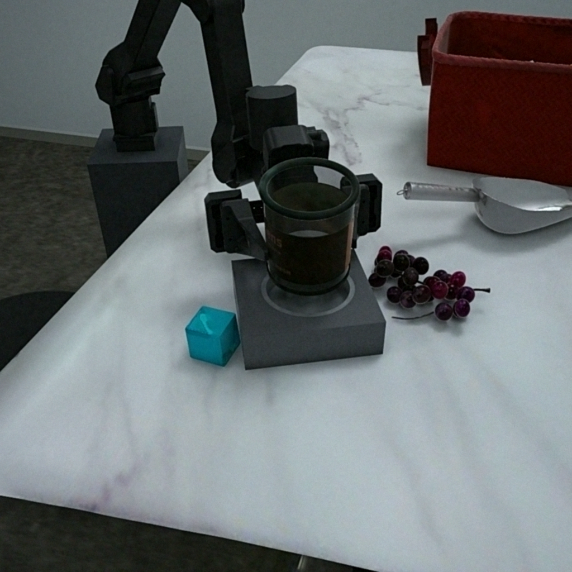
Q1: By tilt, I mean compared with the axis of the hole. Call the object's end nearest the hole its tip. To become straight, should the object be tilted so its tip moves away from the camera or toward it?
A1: It should be tilted so its tip moves toward the camera.
